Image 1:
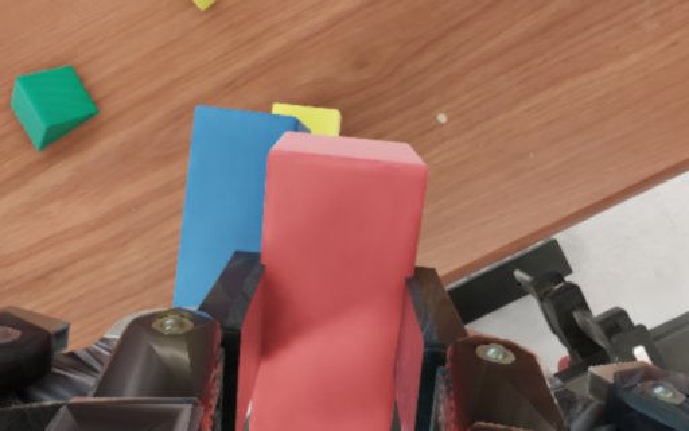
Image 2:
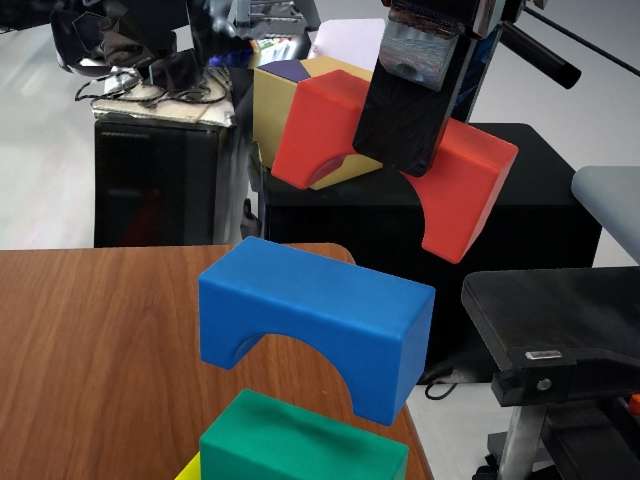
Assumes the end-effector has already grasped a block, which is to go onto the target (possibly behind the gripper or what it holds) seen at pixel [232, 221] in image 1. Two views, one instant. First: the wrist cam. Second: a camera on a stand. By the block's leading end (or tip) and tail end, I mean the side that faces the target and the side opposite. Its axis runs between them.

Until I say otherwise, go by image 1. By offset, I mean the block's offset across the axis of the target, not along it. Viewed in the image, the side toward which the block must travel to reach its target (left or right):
Left
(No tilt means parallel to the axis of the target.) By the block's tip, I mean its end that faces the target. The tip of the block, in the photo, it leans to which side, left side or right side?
left
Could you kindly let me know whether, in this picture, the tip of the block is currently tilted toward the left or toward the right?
The tip is tilted toward the left.
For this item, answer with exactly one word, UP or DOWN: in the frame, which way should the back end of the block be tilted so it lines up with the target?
UP
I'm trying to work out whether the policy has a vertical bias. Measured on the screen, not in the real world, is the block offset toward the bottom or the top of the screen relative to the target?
Bottom
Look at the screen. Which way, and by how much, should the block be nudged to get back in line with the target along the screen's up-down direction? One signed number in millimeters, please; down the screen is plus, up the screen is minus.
-8.6 mm
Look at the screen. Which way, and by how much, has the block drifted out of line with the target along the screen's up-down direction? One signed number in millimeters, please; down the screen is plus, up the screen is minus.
+8.6 mm
